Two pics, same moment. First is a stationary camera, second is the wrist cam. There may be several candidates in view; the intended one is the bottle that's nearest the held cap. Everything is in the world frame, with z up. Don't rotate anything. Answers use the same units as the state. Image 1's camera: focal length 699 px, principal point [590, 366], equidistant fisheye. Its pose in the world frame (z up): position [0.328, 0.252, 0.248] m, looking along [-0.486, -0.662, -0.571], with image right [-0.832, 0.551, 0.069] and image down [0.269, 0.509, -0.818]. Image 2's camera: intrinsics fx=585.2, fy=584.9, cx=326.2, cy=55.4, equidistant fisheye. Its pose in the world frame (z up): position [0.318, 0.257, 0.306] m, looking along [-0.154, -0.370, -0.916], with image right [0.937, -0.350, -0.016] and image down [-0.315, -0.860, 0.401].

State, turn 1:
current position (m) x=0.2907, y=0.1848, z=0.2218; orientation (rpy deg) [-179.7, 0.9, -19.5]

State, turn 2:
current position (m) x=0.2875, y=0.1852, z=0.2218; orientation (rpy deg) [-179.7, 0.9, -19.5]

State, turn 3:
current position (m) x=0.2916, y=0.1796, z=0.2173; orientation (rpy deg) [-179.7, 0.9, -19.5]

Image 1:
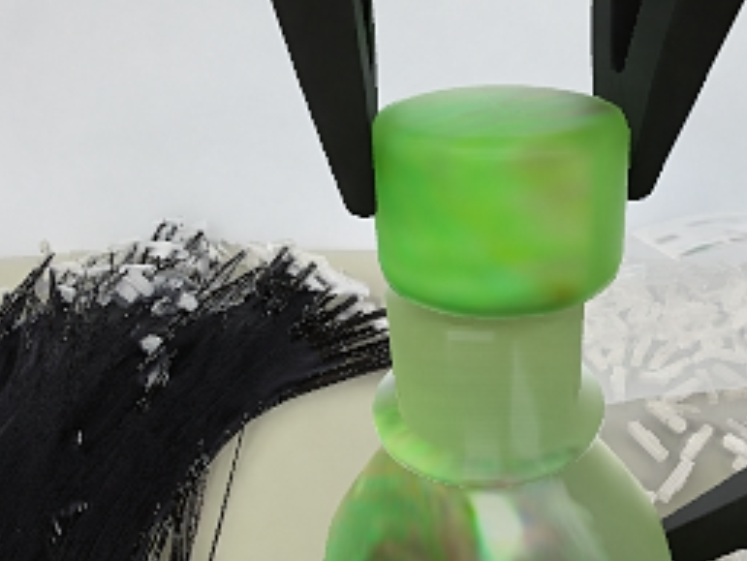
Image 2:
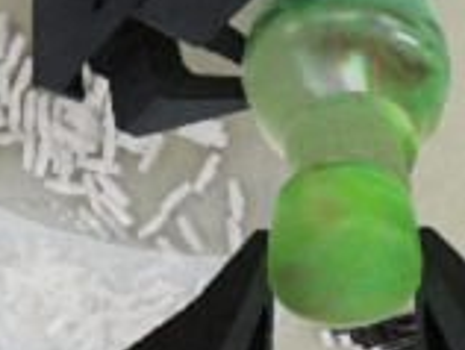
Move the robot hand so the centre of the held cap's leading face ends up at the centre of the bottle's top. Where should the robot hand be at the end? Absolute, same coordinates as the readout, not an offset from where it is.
x=0.2952, y=0.1824, z=0.2154
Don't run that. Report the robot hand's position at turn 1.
x=0.2907, y=0.1848, z=0.2218
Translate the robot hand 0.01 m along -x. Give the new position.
x=0.2816, y=0.1796, z=0.2173
